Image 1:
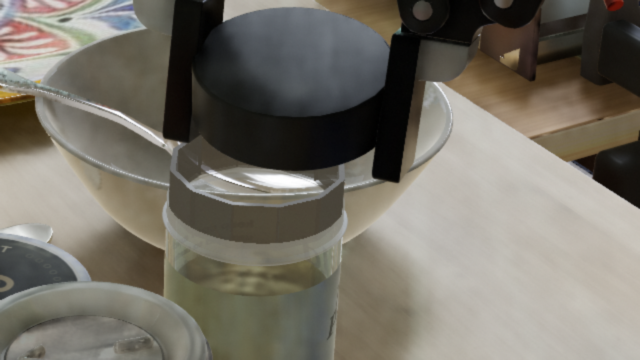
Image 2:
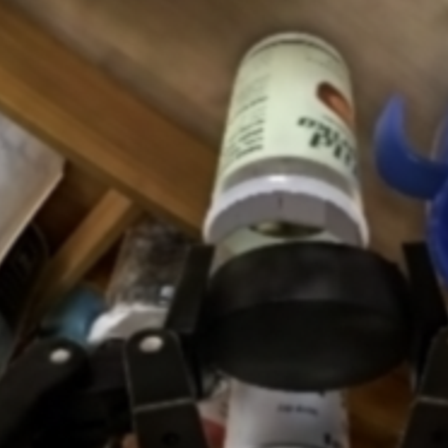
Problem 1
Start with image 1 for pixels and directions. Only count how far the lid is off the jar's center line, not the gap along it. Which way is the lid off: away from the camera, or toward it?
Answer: away

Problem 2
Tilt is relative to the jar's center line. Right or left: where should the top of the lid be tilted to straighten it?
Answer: right

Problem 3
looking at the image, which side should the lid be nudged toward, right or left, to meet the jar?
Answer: left

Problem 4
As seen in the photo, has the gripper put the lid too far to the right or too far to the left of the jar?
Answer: It has put it too far to the right.

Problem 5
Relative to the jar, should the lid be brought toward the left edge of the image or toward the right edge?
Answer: It should be brought toward the left edge.

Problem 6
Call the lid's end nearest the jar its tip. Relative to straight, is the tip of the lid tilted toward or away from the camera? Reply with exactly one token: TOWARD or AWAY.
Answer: AWAY

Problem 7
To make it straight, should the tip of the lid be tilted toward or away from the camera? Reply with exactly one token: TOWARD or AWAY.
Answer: TOWARD

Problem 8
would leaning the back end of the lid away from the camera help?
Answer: yes
